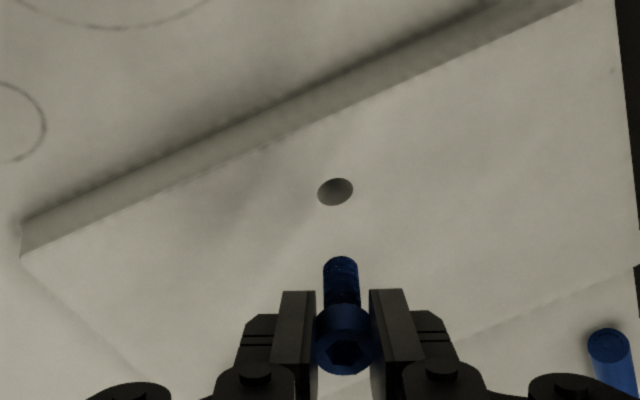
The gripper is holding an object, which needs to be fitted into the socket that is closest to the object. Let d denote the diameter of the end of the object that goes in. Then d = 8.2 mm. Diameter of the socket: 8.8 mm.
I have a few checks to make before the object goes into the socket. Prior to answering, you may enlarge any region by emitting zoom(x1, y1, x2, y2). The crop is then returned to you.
zoom(170, 100, 470, 400)
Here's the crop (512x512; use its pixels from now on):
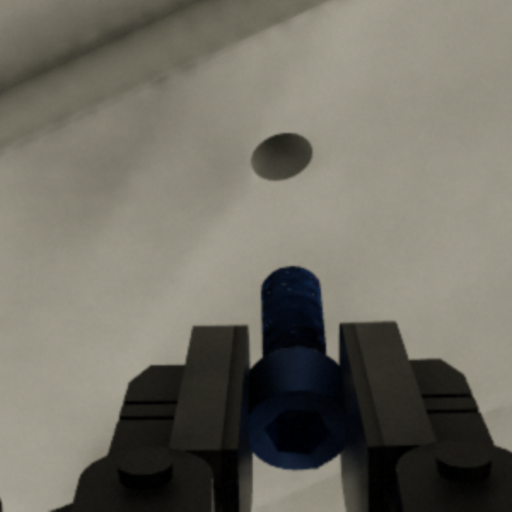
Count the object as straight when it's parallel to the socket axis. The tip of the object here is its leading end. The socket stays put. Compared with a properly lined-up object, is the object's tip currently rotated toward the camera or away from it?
The tip is rotated 14.6° away from the camera.
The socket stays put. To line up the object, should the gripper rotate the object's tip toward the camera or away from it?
Rotate the tip 14.6° toward the camera.
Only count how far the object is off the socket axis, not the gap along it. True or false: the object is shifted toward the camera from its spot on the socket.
False
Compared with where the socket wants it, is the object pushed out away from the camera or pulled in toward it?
Pushed out
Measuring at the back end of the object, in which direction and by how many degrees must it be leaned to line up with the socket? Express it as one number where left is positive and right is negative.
-8.8°
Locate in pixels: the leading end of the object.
(290, 288)
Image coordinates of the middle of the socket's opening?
(281, 157)
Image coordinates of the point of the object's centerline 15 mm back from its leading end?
(293, 358)
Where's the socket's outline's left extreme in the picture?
(252, 167)
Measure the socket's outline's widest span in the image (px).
61
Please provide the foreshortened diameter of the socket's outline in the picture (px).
44
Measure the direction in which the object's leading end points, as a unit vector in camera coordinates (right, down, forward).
[0.00, -0.51, 0.86]
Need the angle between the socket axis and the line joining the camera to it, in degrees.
44.0
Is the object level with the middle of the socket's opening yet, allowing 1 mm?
no
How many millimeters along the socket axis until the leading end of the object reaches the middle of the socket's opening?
20.6 mm
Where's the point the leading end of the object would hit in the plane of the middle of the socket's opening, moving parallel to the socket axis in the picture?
(258, 186)
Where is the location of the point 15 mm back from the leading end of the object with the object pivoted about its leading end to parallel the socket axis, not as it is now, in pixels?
(318, 373)
